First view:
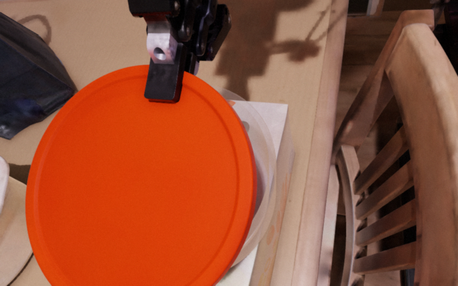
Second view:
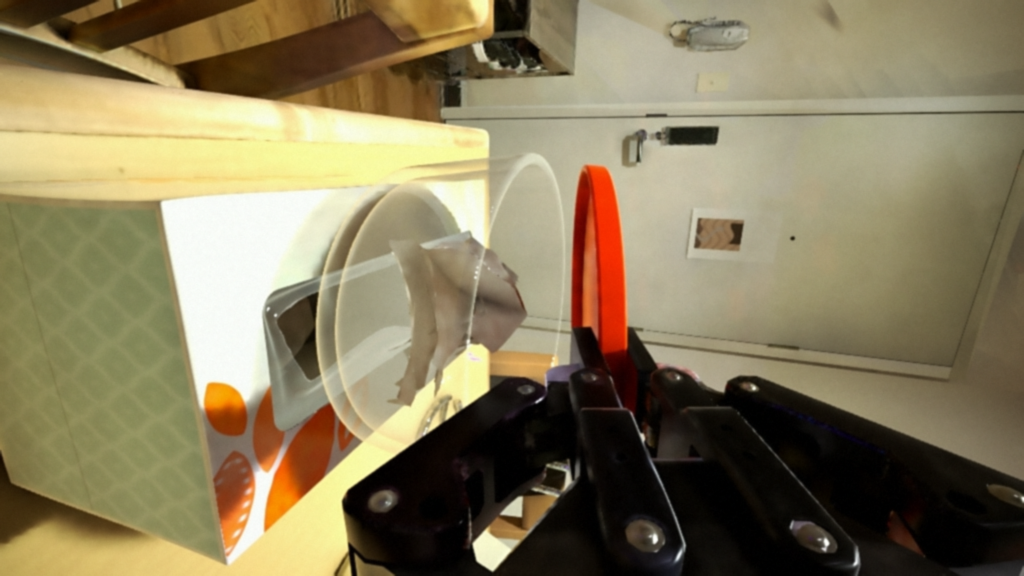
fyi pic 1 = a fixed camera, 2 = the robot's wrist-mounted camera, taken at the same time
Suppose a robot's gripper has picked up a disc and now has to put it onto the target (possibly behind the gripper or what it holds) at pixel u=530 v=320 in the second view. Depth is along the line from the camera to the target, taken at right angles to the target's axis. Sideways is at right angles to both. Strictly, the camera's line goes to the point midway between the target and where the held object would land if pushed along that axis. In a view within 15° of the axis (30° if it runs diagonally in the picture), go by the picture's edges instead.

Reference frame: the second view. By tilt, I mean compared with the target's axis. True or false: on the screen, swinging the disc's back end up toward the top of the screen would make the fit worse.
True
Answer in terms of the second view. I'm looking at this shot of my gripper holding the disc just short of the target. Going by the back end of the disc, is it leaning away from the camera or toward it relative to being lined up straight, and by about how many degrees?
Away from the camera, 13°
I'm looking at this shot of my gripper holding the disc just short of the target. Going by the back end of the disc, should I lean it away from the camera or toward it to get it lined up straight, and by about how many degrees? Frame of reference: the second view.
Toward the camera, 13°
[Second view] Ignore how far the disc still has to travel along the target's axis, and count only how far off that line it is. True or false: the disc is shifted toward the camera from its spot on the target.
False
